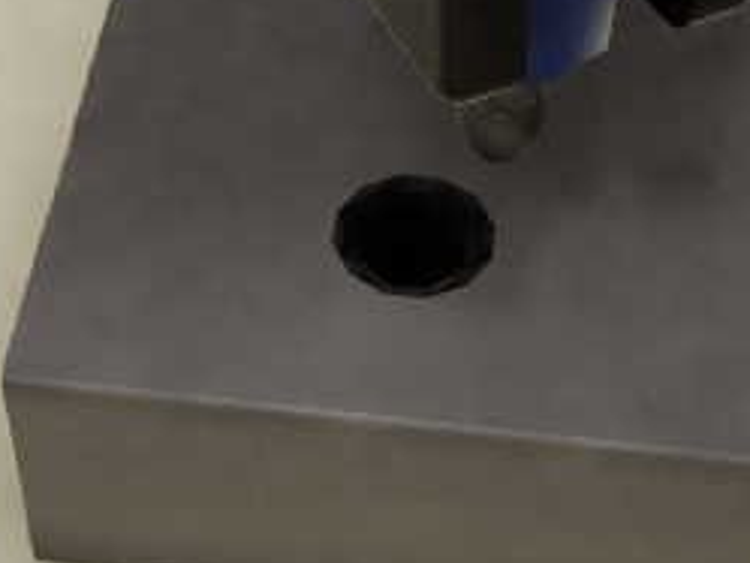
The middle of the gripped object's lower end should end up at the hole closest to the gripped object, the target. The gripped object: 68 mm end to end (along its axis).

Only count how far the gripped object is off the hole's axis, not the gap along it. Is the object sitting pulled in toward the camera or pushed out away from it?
Pushed out away from the camera, 5 mm.

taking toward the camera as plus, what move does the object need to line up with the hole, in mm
+5 mm

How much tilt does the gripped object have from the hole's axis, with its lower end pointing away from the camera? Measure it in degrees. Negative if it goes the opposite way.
4

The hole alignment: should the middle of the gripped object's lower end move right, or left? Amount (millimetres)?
left, 7 mm

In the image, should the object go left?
Yes

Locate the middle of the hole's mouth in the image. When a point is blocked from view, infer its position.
[413, 234]

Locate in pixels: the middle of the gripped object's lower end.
[497, 144]

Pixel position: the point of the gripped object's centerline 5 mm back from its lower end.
[501, 109]

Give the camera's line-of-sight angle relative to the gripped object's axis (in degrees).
39 degrees

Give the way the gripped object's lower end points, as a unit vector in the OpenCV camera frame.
[-0.01, 0.61, 0.79]

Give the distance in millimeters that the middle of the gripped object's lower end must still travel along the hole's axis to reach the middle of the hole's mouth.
8 mm

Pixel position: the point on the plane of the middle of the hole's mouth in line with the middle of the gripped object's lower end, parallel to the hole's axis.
[492, 199]
